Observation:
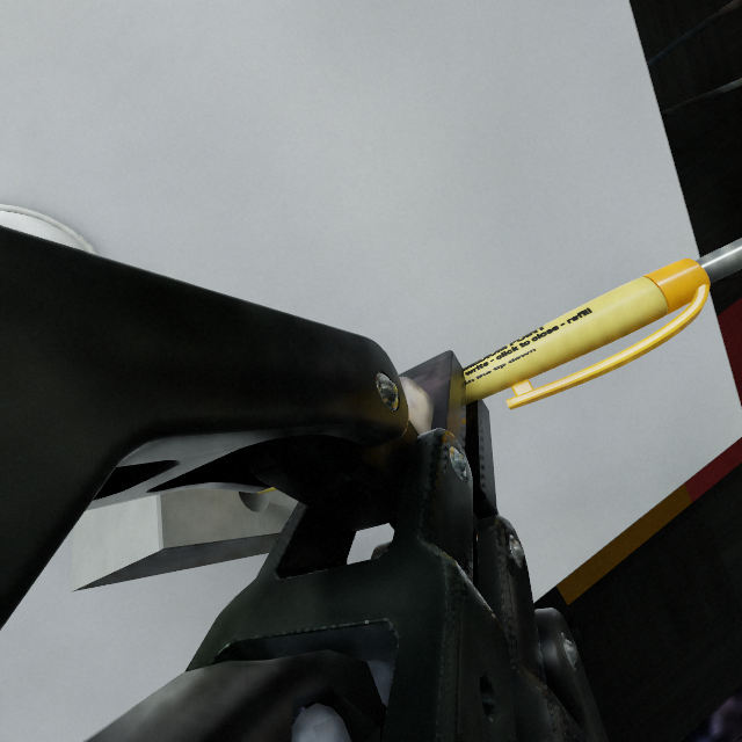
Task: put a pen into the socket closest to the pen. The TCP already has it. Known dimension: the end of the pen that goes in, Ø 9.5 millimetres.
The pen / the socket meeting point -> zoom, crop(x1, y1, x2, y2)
crop(190, 420, 310, 540)
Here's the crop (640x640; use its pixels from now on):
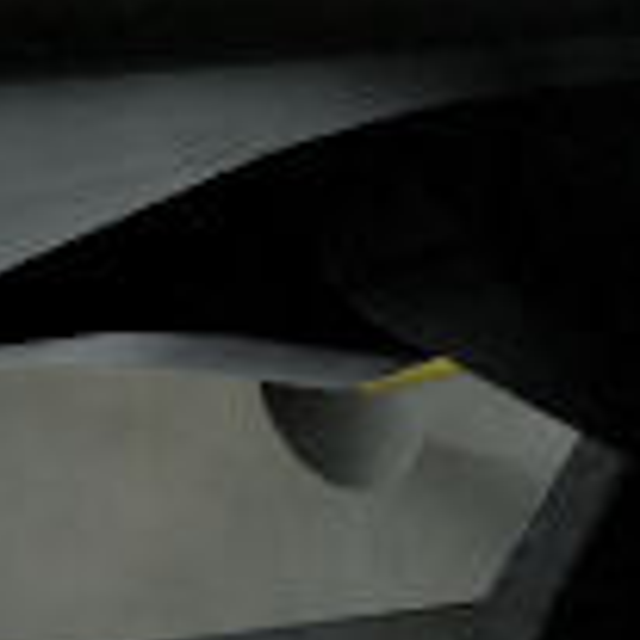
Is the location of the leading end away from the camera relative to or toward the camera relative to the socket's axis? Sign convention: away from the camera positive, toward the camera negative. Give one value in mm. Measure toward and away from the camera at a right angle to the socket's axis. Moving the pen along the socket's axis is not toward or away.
-4
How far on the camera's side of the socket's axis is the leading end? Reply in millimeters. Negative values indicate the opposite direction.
4
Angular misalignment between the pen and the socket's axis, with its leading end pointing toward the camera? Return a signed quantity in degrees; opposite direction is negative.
-0.9
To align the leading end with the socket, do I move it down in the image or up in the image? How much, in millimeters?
0 mm
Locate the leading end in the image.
(360, 362)
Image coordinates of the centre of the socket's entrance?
(345, 370)
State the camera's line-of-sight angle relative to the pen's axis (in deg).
49.4°
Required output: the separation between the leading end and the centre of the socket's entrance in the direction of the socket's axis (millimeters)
5 mm
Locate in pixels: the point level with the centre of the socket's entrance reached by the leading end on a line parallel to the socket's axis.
(301, 391)
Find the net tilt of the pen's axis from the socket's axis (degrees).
0.9°
